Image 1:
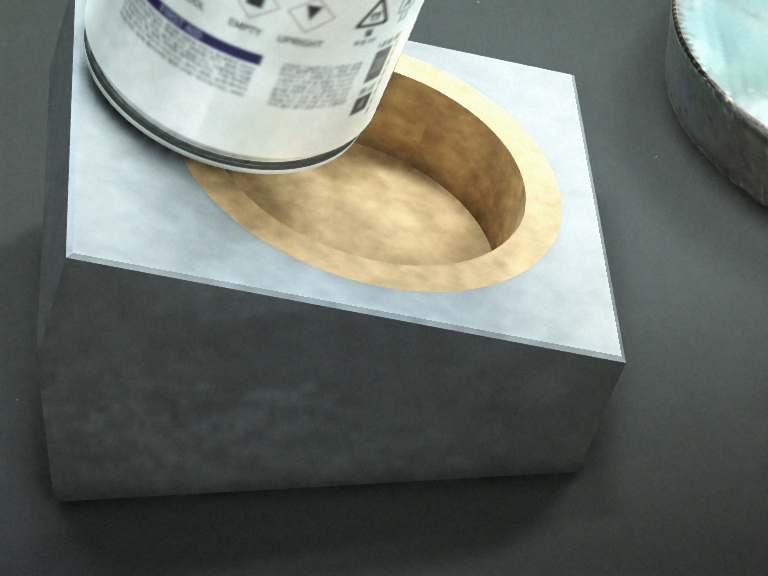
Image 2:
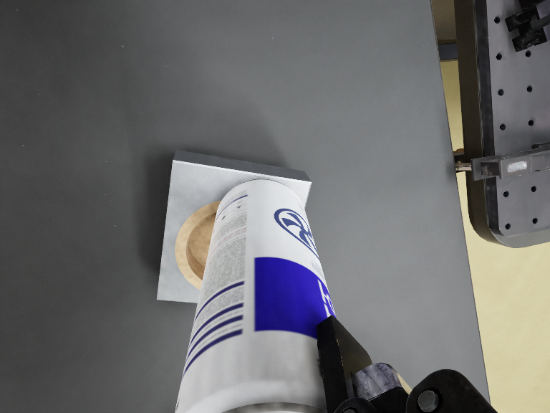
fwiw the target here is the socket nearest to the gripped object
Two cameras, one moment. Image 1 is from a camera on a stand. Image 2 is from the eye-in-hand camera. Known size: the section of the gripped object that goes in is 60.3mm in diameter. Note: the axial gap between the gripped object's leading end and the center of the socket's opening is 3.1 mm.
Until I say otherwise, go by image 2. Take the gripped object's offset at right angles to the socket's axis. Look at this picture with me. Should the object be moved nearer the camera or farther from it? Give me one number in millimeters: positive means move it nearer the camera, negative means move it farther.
-24 mm
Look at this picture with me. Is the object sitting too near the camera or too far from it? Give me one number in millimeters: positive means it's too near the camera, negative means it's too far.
+24 mm
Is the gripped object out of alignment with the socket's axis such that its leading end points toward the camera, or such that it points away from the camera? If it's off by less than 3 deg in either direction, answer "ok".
ok
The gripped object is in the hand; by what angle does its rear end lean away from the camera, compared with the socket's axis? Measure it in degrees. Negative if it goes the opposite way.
0
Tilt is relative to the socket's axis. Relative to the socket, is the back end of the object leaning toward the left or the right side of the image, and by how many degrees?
Toward the left side, 5 degrees
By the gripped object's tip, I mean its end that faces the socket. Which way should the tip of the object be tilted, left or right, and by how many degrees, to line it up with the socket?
Left, 5 degrees
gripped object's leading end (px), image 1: (225, 71)
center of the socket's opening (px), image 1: (369, 157)
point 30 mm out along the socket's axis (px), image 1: (413, 35)
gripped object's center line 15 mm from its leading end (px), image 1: (247, 15)
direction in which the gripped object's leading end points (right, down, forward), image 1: [-0.32, 0.68, 0.65]
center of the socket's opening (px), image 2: (232, 251)
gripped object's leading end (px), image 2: (261, 218)
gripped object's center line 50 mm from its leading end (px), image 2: (262, 257)
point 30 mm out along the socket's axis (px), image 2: (234, 274)
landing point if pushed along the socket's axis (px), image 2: (260, 216)
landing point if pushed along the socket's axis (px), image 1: (221, 84)
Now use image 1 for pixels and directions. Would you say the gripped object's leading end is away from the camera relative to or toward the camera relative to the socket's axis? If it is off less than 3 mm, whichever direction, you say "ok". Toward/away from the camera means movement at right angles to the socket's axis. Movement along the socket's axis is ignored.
away
